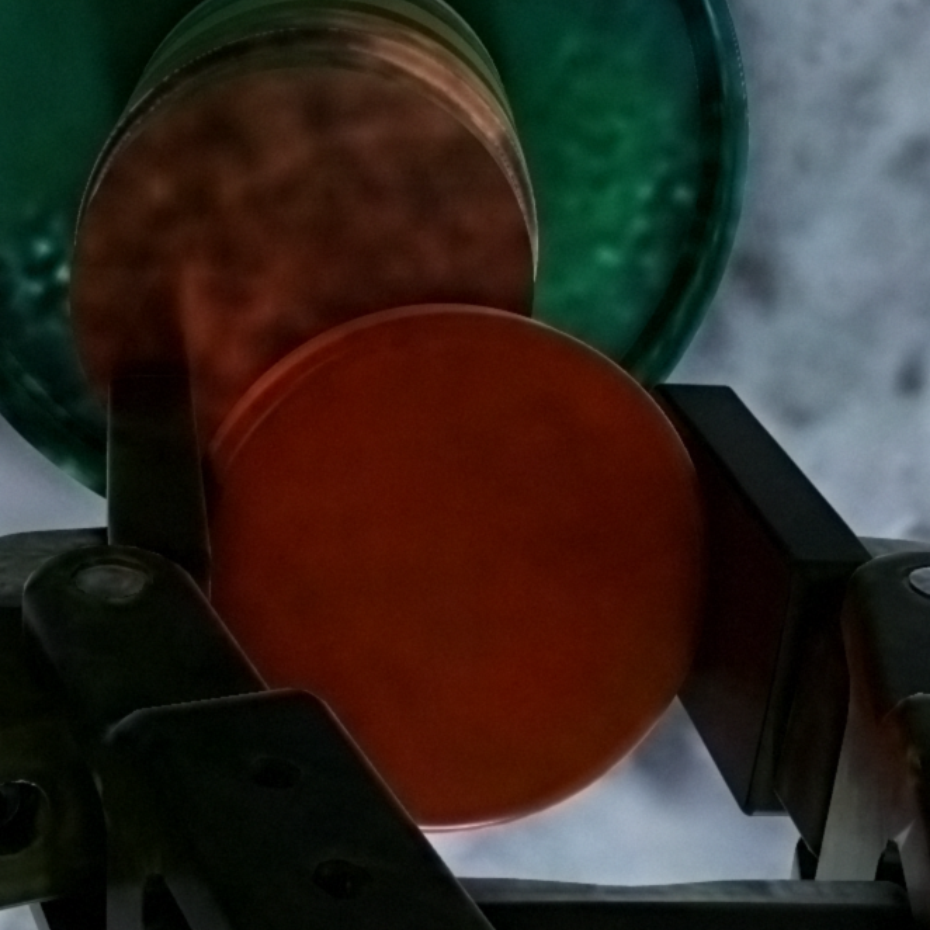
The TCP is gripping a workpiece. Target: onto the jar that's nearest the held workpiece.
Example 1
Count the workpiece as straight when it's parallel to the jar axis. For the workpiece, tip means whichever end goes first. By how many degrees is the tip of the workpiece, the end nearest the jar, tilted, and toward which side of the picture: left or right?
7° to the left
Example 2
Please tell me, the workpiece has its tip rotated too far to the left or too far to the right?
Too far to the left.
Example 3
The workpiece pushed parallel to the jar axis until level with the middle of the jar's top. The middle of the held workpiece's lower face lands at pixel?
[423, 512]
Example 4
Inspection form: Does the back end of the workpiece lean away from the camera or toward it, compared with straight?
The back end leans 14° toward the camera.
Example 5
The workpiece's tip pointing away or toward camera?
away
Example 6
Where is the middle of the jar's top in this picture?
[297, 299]
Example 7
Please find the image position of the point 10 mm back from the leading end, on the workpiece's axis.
[451, 584]
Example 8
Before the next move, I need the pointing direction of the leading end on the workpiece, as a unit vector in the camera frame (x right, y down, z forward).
[0.01, -0.19, 0.98]
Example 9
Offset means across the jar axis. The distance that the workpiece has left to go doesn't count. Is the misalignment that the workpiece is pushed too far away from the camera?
Yes
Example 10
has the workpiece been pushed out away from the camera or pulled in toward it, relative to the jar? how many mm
pushed out away from the camera, 21.1 mm
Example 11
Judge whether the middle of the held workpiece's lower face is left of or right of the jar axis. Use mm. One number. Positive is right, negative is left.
9.6
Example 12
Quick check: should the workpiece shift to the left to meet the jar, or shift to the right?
It should shift to the left.
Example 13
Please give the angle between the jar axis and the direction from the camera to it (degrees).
19 degrees
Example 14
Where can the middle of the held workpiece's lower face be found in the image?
[429, 557]
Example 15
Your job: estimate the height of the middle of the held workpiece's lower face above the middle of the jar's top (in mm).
8.8 mm
